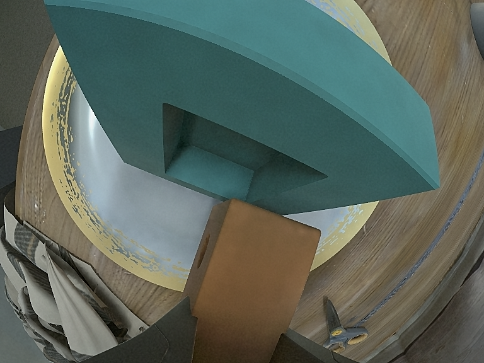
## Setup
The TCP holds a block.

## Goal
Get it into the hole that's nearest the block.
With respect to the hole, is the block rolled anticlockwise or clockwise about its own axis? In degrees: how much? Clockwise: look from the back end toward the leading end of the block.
Anticlockwise, 4°

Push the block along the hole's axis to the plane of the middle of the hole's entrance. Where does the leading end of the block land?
(259, 206)

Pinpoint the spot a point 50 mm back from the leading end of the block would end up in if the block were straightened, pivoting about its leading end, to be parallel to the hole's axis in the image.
(222, 323)

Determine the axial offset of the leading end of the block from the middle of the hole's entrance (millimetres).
4.1 mm

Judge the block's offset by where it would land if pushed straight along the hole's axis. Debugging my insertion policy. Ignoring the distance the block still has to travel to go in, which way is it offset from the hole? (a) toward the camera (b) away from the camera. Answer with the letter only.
b

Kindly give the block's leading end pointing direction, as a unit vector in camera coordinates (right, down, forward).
[0.32, -0.92, 0.23]

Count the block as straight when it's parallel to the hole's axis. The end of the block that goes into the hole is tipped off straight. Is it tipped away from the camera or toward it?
toward

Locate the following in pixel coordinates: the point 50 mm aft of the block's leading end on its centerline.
(219, 319)

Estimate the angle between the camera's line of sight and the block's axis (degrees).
84°

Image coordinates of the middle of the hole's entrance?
(219, 174)

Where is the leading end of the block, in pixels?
(256, 215)

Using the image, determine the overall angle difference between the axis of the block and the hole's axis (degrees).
4°
